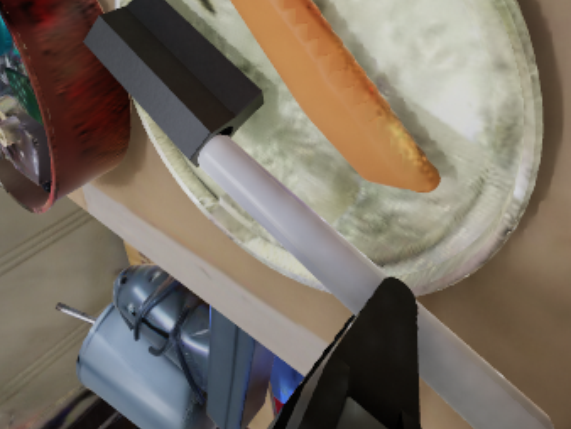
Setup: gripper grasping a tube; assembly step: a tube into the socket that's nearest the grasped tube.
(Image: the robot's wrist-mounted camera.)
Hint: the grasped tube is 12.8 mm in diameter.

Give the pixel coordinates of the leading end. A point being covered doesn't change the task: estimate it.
(210, 147)
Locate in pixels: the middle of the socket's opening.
(217, 142)
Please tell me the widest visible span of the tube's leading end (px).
40 px
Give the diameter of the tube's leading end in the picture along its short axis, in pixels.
13 px
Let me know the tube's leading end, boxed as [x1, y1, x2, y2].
[195, 132, 223, 163]
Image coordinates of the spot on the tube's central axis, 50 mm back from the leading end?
(344, 270)
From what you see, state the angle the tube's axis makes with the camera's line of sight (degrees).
71 degrees
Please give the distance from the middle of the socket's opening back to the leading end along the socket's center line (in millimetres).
1.5 mm
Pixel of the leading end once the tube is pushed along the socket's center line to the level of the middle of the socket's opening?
(206, 144)
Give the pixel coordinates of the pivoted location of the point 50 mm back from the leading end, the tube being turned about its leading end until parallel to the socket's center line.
(334, 281)
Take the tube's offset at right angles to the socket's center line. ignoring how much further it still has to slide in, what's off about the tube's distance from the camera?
it's too close
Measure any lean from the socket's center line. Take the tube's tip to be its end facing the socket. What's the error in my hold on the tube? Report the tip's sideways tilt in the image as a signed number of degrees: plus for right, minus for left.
-4°
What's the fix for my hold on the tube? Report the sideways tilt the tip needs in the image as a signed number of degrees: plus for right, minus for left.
4°
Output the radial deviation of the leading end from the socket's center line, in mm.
7.2 mm
